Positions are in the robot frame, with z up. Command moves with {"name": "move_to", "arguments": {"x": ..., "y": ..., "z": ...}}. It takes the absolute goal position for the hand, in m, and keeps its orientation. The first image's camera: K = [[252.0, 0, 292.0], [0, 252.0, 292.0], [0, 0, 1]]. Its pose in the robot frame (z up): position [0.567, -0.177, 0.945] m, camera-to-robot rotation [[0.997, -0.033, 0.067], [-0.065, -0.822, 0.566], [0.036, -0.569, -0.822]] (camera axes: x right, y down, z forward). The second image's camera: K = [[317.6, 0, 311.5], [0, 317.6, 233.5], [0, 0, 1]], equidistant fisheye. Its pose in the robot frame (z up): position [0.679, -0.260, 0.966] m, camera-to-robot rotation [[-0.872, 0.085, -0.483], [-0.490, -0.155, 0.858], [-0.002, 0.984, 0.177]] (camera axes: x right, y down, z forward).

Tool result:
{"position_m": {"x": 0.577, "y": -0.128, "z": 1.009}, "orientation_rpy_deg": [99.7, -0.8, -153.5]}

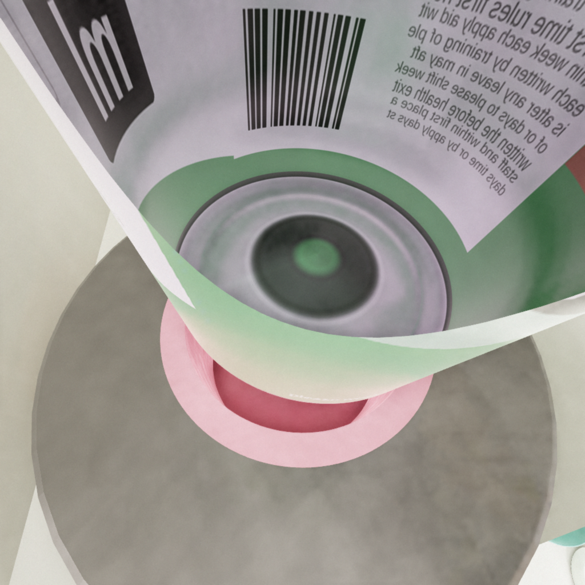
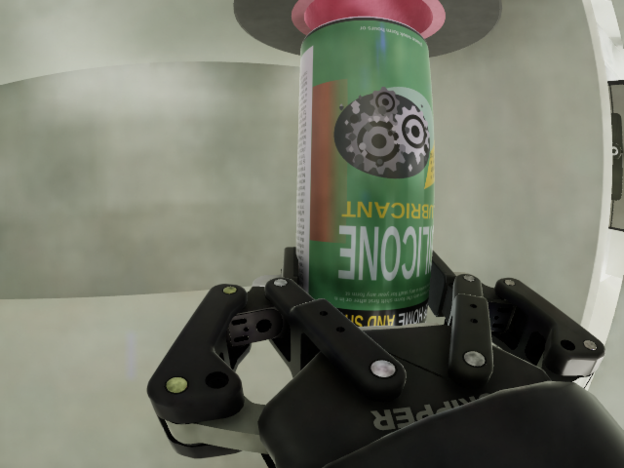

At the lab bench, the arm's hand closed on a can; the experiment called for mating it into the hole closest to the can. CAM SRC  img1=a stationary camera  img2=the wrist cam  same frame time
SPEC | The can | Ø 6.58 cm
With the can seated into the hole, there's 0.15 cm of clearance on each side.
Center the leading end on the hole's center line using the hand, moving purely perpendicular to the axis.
{"name": "move_to", "arguments": {"x": 0.574, "y": -0.129, "z": 1.009}}
